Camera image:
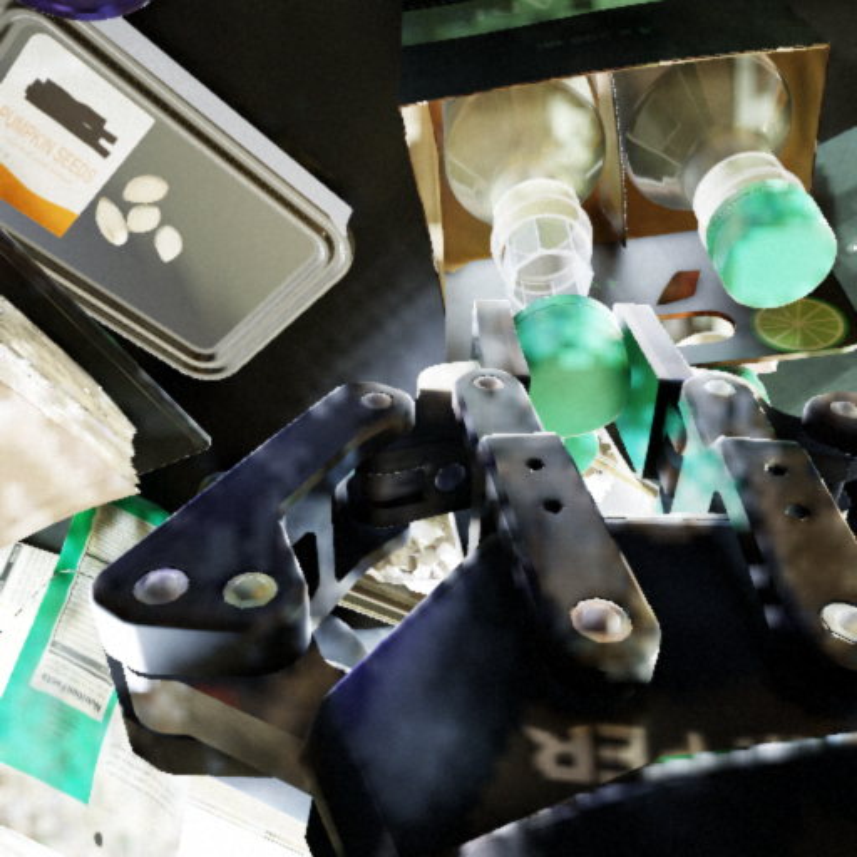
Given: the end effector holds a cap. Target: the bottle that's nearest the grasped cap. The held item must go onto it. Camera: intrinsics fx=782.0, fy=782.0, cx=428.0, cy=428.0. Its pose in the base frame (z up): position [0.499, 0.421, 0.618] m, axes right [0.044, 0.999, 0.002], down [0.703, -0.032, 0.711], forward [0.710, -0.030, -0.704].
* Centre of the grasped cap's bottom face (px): (560, 340)
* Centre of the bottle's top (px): (549, 284)
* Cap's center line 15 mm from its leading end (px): (568, 388)
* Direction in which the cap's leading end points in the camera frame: [0.00, -0.72, 0.69]
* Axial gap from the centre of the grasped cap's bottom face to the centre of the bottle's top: 24.0 mm
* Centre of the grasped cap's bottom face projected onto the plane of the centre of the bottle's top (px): (547, 276)
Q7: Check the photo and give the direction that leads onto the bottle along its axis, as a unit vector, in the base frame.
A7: [0.00, 0.00, -1.00]
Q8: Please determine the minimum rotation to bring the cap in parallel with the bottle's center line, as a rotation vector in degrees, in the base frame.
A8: [0, -1, 0]
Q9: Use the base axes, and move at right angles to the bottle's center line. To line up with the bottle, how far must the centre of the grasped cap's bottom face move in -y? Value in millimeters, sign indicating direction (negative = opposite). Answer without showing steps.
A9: -0.6
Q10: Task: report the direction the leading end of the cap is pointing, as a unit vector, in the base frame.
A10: [-0.01, 0.00, -1.00]
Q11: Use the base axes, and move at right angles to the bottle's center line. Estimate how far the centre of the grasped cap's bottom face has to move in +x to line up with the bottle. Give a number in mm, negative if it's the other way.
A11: 2.3
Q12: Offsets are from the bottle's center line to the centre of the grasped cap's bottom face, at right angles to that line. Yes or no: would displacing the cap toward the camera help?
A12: No
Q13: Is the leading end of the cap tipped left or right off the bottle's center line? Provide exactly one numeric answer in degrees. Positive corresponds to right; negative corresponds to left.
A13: 0
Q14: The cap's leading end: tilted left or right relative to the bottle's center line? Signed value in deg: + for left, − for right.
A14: 0
